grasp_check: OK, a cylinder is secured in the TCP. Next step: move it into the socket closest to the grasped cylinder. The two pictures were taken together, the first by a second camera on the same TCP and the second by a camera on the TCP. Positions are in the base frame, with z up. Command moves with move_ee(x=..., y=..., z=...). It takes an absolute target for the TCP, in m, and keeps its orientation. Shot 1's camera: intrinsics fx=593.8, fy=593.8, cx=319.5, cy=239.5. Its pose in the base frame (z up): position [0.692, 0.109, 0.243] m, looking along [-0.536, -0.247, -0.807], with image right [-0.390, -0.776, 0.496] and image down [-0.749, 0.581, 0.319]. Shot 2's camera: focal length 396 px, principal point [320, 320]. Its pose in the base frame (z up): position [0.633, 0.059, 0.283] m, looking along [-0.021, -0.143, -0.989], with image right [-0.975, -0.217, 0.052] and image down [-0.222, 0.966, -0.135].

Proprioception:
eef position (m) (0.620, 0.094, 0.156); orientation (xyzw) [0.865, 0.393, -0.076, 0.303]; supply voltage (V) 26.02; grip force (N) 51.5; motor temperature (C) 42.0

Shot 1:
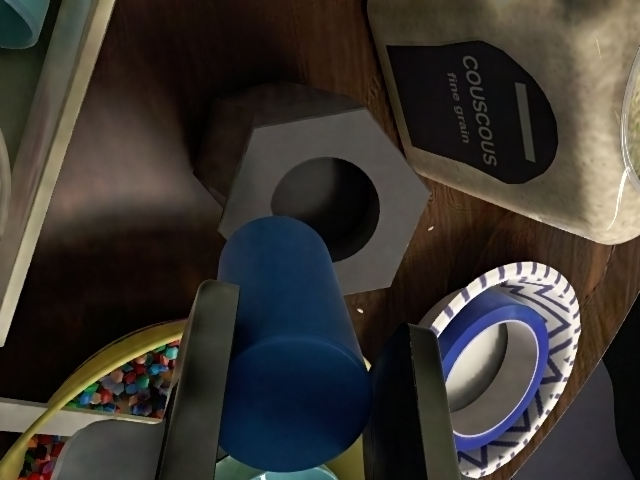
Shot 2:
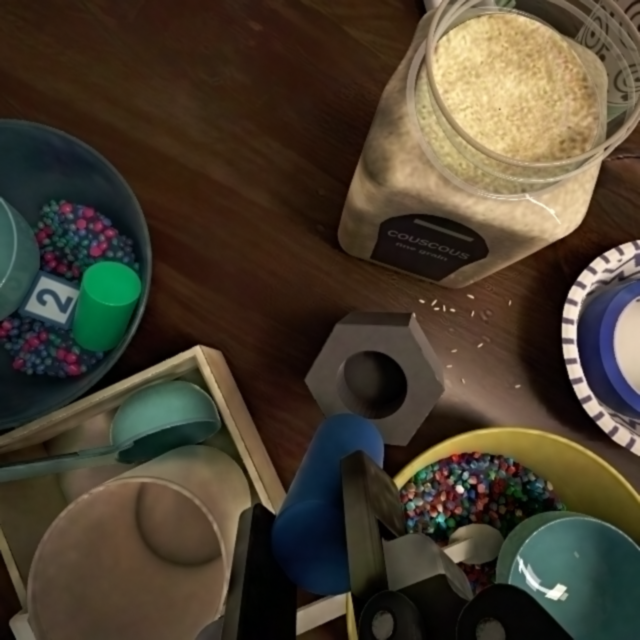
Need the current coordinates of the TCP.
(0.620, 0.094, 0.156)
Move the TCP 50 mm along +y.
move_ee(x=0.620, y=0.144, z=0.156)
